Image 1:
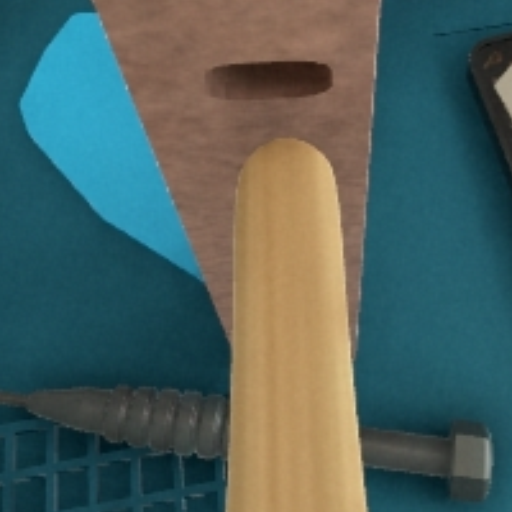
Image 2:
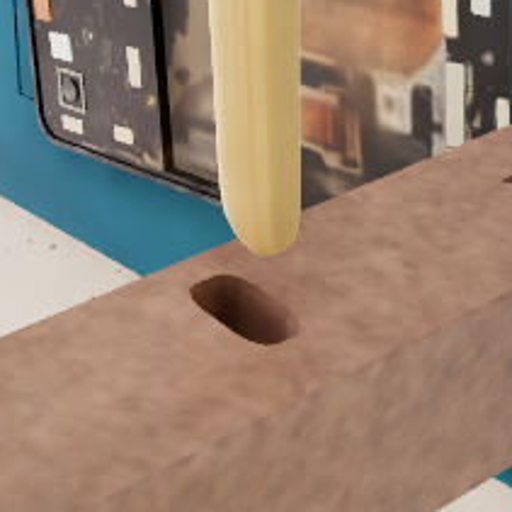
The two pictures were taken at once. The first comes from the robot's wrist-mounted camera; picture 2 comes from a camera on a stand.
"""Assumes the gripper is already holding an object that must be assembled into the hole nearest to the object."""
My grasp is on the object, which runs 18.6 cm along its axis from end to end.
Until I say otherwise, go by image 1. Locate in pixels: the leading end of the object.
[285, 144]
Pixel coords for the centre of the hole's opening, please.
[267, 81]
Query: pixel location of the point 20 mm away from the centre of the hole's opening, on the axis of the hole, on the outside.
[270, 274]
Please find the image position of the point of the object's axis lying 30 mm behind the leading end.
[294, 462]
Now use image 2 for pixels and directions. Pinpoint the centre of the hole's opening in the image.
[245, 308]
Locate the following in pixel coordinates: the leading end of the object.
[260, 248]
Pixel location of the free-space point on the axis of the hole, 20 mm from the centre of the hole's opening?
[260, 145]
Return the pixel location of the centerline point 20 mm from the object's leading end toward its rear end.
[255, 89]
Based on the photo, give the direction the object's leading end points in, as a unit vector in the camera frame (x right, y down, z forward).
[0.08, 0.83, 0.55]
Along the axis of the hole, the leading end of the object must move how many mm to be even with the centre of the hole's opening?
6 mm
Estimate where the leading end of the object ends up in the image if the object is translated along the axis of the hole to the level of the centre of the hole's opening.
[256, 292]
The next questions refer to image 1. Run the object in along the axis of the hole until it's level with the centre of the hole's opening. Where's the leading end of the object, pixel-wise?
[283, 94]
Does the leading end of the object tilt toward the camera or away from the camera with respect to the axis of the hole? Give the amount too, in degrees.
Away, 8°
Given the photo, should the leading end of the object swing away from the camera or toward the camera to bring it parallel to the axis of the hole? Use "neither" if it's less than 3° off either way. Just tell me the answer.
Toward
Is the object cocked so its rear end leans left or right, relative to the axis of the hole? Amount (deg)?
0°
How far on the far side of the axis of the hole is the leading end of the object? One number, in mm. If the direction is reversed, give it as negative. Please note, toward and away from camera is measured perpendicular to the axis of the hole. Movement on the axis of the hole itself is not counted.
+3
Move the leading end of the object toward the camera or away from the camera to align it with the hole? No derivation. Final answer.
Toward
